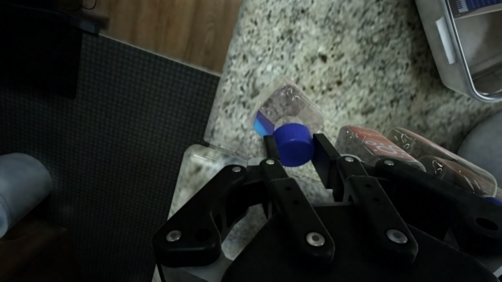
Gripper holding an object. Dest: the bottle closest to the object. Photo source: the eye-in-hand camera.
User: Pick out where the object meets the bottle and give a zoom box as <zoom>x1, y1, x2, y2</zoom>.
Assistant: <zoom>230, 90, 330, 190</zoom>
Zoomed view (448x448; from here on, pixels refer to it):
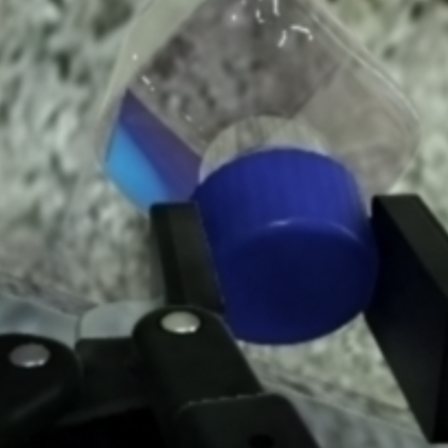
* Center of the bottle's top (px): (271, 212)
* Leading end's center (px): (272, 218)
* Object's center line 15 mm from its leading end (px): (286, 282)
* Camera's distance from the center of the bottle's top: 19.4 cm
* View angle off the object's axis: 45 degrees
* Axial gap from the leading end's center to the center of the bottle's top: 10.6 mm
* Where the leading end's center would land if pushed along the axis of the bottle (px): (268, 198)
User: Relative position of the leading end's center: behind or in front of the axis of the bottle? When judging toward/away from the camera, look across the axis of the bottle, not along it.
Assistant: In front
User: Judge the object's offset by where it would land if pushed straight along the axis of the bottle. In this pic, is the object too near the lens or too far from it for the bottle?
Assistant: Too near
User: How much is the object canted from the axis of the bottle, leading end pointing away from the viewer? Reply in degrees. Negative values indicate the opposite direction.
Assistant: -25
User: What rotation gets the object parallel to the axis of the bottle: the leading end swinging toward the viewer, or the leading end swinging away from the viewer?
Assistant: Away
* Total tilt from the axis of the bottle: 25 degrees
